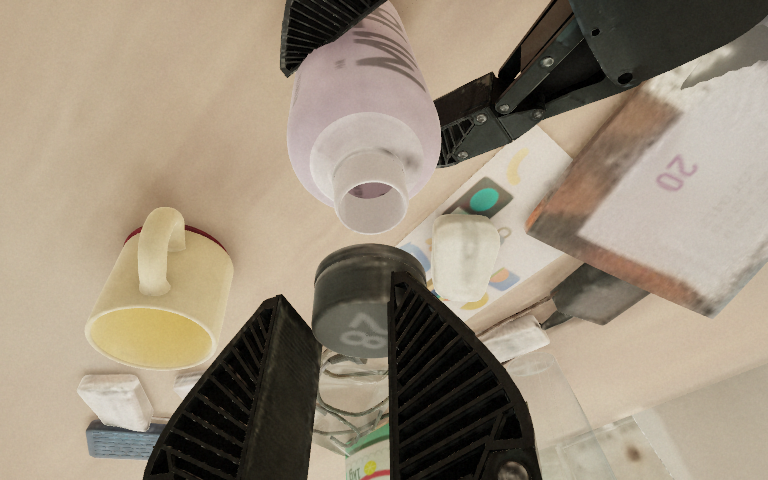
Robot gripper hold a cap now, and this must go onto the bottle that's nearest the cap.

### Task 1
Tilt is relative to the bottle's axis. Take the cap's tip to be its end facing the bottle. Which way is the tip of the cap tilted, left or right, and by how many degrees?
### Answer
Right, 5.0 degrees

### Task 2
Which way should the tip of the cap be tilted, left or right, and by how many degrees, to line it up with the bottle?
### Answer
Left, 5.0 degrees

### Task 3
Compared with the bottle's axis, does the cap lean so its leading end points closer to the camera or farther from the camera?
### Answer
Closer

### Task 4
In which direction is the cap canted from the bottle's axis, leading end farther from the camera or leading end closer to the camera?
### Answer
Closer
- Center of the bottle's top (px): (372, 208)
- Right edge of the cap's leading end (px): (426, 276)
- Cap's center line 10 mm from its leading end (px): (370, 309)
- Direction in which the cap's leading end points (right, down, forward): [-0.01, -0.74, 0.67]
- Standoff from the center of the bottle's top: 31.0 mm
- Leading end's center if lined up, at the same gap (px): (380, 278)
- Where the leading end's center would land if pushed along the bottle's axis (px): (364, 208)
